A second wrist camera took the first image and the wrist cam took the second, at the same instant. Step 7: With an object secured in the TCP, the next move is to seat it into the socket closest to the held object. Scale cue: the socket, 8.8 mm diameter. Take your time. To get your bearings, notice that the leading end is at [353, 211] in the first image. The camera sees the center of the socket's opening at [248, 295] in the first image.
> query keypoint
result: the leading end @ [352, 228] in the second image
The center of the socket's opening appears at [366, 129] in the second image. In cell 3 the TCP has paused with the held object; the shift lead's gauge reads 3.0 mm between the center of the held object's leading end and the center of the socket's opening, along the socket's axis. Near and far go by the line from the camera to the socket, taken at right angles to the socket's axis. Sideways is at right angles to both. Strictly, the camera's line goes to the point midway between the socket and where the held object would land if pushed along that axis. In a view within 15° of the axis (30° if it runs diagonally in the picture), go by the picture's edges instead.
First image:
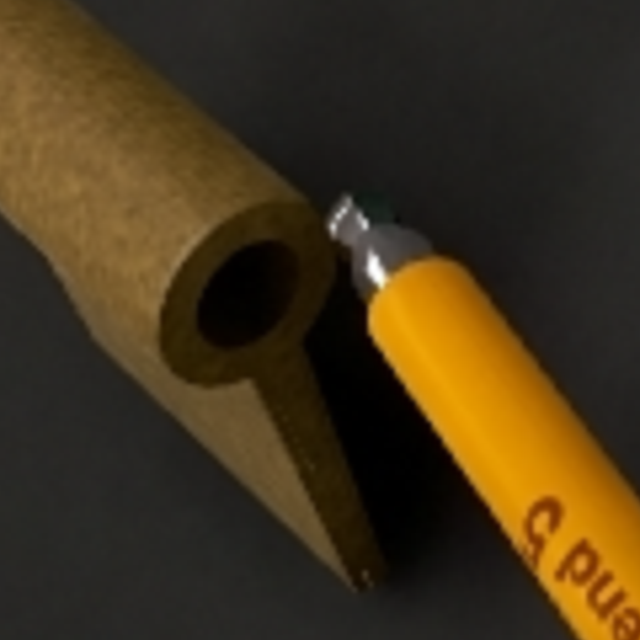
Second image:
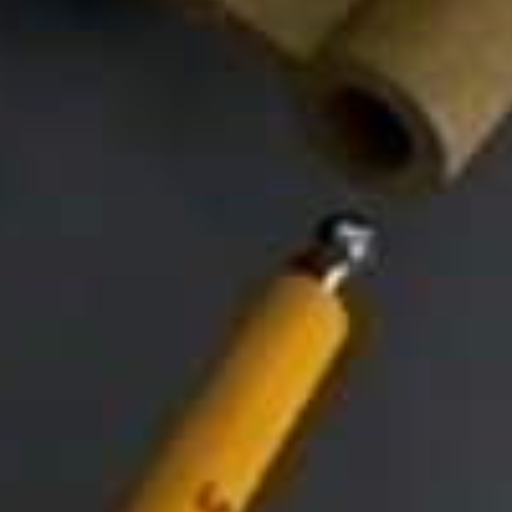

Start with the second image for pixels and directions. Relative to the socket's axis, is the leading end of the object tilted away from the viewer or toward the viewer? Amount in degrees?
13° away
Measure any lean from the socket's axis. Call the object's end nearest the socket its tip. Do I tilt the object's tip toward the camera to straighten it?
Yes.
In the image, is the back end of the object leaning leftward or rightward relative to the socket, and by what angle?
Rightward, 5°
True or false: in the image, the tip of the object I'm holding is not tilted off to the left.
False
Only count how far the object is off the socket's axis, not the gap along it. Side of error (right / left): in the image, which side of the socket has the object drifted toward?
Right
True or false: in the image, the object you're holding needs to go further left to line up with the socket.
True
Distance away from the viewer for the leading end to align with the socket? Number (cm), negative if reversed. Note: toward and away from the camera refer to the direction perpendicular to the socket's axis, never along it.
-0.79
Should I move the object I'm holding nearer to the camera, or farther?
I should move it nearer.
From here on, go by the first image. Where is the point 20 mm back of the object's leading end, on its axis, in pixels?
[476, 381]
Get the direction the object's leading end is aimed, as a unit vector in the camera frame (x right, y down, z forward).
[-0.42, -0.61, 0.67]
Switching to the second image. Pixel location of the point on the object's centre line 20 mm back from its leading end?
[261, 377]
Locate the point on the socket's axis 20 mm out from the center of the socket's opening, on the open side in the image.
[230, 286]
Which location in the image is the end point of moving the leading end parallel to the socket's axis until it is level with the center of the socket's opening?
[371, 206]
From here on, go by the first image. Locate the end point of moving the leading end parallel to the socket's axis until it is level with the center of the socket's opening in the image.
[327, 190]
